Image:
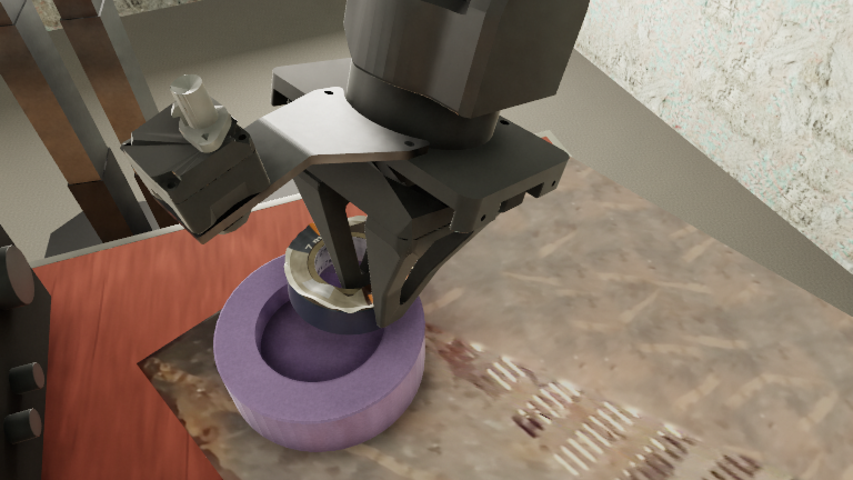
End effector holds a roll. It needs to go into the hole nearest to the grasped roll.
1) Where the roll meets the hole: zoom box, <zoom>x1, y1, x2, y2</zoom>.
<zoom>150, 150, 460, 460</zoom>
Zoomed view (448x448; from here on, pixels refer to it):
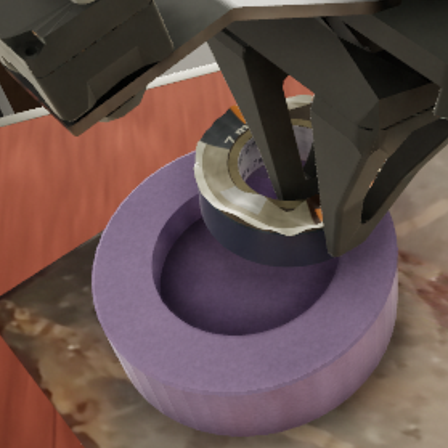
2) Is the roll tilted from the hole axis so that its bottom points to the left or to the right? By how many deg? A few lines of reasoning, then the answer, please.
Bottom at [290, 195]
10 mm back along its center line: [290, 176]
If it were straight, that would be at [287, 177]
The difference has a component of 2.9 px to the right
At about 2.99 px/mm, that's 2.9 / 2.99 = 1.0 mm
Its top leans asin(1.0 / 10) = 6° that way, so its bottom points to the left
=> Left, 6°
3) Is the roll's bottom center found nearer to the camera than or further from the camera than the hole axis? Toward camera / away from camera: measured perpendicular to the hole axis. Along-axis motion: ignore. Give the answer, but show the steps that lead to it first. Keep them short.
Bottom at [290, 195], hole at [246, 250]
Gap along the axis ≈ 5.9 mm
Pushed straight in, it lands at [291, 205]
Its miss has a component of 34.7 px further from the camera
Scale that way ≈ 2.36 px/mm
Offset = 34.7 / 2.36 = 14.7 mm
=> Further
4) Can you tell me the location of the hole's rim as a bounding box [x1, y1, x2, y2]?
[151, 177, 339, 335]
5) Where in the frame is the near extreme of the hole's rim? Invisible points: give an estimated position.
[260, 332]
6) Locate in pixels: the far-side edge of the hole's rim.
[234, 179]
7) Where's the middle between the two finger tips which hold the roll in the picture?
[323, 228]
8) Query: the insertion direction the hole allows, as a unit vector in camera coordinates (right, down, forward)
[-0.01, 0.66, 0.75]
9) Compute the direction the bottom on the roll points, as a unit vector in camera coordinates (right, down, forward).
[-0.09, 0.70, 0.70]
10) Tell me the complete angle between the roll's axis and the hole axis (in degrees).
6°
